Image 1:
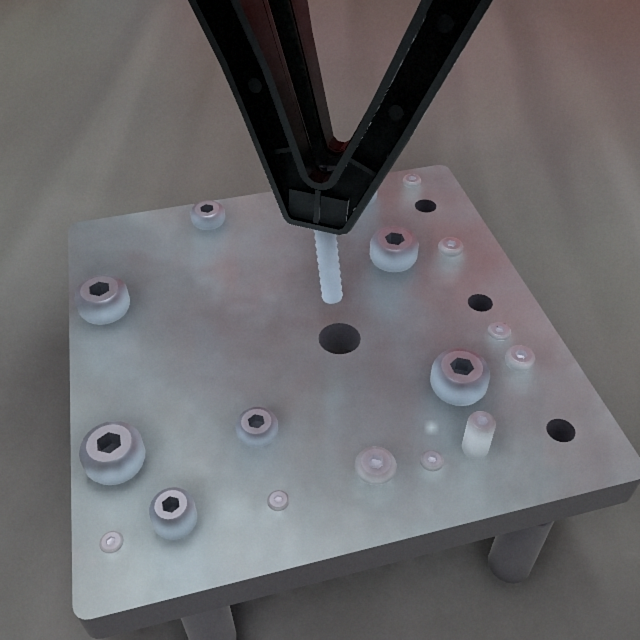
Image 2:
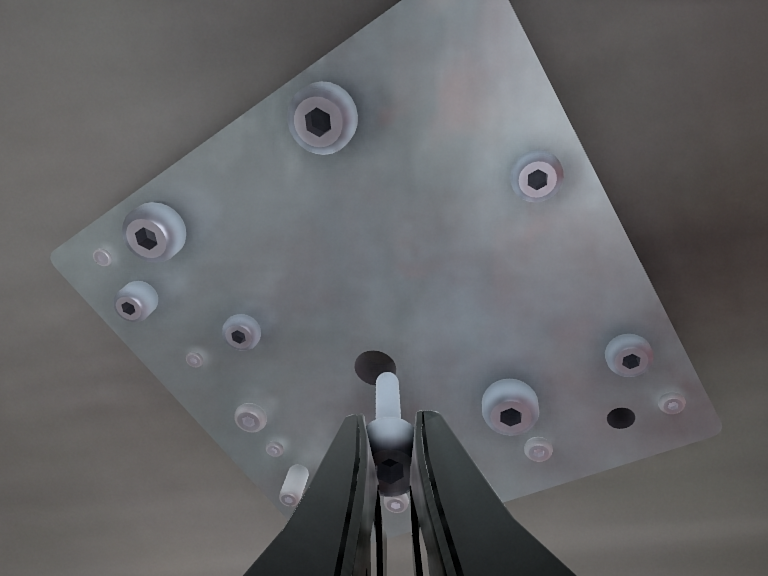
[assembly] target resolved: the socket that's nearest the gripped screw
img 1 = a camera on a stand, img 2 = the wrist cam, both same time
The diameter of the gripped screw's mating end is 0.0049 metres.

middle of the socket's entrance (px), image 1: [339, 338]
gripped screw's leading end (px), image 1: [332, 298]
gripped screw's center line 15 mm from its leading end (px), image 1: [326, 241]
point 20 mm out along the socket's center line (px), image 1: [340, 275]
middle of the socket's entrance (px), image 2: [375, 368]
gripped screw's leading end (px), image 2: [387, 380]
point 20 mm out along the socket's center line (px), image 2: [359, 425]
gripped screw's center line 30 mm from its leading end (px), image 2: [389, 466]
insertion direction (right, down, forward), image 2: [0.15, -0.46, 0.88]
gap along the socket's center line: 8 mm
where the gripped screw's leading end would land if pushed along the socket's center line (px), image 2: [392, 358]
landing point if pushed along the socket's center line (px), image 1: [332, 323]
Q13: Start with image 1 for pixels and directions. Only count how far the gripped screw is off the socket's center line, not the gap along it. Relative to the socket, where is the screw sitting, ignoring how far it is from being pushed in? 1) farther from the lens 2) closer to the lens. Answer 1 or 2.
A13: 1
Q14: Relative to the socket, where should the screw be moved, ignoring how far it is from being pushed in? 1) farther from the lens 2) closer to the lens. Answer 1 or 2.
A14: 2
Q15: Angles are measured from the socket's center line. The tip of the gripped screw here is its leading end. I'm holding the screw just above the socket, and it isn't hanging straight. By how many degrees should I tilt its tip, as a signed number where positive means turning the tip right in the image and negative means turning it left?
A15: -6°
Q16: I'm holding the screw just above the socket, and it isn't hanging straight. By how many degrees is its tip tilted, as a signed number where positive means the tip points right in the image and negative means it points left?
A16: 6°
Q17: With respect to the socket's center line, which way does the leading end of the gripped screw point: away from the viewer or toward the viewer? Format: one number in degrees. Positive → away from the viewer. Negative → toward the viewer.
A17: -11
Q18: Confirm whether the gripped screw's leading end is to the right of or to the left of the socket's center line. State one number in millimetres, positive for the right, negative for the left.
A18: -2
